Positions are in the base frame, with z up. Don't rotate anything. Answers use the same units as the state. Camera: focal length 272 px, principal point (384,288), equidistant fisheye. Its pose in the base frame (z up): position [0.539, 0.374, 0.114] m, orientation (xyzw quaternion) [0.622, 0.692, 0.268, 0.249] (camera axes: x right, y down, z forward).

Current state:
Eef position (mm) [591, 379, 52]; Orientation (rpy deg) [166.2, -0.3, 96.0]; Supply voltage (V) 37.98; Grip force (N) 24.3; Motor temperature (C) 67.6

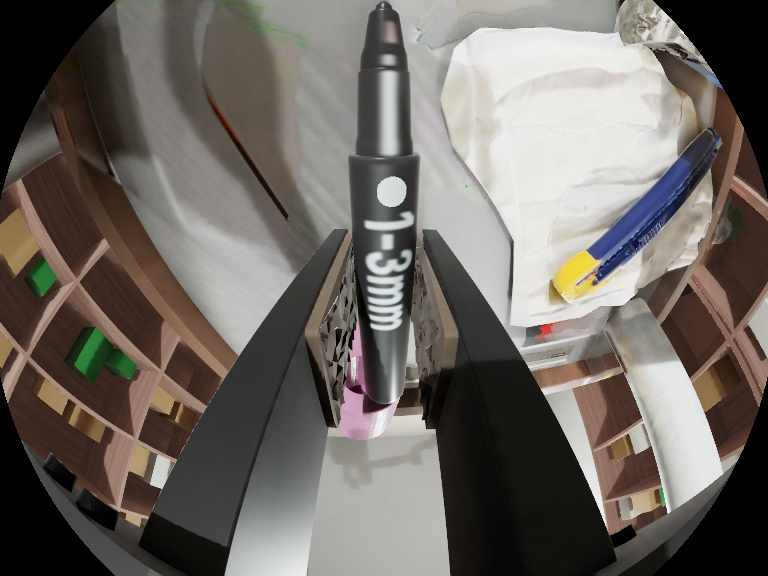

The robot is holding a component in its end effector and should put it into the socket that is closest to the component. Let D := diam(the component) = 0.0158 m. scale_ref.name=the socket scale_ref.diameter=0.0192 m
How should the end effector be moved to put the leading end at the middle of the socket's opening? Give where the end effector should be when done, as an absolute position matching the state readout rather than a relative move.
[593, 370, 44]
